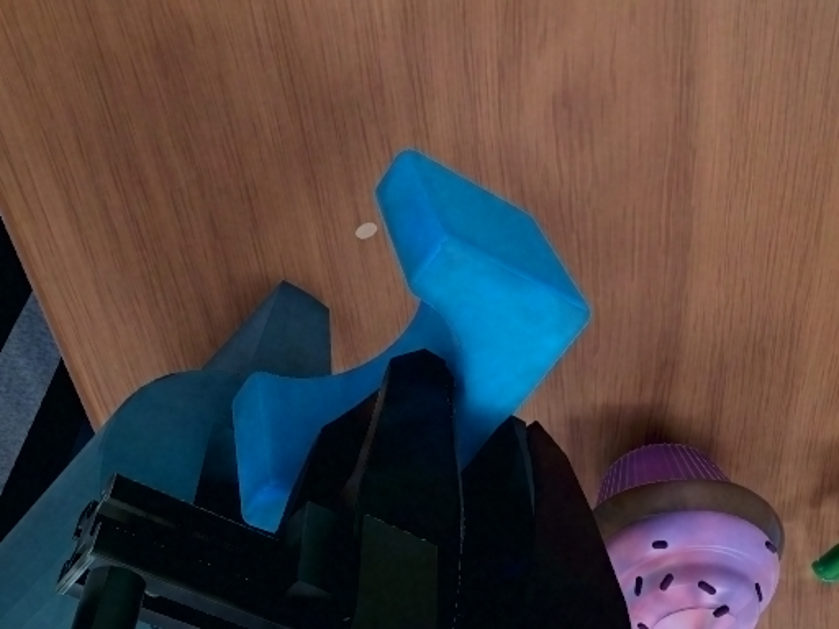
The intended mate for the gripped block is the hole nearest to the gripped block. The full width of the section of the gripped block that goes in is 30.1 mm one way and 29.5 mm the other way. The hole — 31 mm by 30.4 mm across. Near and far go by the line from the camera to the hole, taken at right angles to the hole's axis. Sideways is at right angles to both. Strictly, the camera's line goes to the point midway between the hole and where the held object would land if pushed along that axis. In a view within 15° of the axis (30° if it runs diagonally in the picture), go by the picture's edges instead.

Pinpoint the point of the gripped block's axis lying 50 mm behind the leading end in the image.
(473, 272)
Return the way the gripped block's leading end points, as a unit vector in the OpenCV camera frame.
[-0.57, 0.74, 0.36]
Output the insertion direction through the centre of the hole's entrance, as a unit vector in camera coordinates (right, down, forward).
[-0.64, 0.60, 0.48]
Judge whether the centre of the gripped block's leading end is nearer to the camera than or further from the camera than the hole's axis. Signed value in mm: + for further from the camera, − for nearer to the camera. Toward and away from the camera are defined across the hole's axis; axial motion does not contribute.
5.3
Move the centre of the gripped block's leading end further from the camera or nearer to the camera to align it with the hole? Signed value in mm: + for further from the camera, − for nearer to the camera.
-5.3
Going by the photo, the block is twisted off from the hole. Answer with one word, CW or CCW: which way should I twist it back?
CW
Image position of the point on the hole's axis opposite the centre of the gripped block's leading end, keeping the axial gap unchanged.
(293, 504)
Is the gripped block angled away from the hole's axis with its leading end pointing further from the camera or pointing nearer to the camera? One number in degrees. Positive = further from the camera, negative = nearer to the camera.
-7
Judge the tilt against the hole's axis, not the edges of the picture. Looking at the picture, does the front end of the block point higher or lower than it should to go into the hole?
lower
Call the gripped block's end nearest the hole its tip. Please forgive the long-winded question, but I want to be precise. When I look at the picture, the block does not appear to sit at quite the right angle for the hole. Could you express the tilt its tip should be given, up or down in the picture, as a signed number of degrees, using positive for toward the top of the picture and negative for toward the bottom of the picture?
+9°
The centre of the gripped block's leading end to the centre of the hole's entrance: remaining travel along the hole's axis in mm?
6.1 mm
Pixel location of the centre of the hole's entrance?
(273, 522)
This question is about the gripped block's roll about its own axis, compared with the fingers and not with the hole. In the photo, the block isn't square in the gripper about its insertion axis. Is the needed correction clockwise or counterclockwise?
Clockwise
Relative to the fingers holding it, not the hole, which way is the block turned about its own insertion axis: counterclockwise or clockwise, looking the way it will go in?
Counterclockwise
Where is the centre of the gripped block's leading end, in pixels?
(305, 487)
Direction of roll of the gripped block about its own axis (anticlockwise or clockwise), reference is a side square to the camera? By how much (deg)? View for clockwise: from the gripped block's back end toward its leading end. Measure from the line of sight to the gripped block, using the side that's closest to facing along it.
anticlockwise, 31 deg
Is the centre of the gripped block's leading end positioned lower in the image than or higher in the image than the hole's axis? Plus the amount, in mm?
higher, 0.9 mm
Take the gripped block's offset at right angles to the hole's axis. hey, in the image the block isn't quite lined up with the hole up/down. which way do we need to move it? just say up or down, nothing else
down
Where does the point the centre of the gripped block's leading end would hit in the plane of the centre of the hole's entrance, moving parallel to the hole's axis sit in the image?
(285, 504)
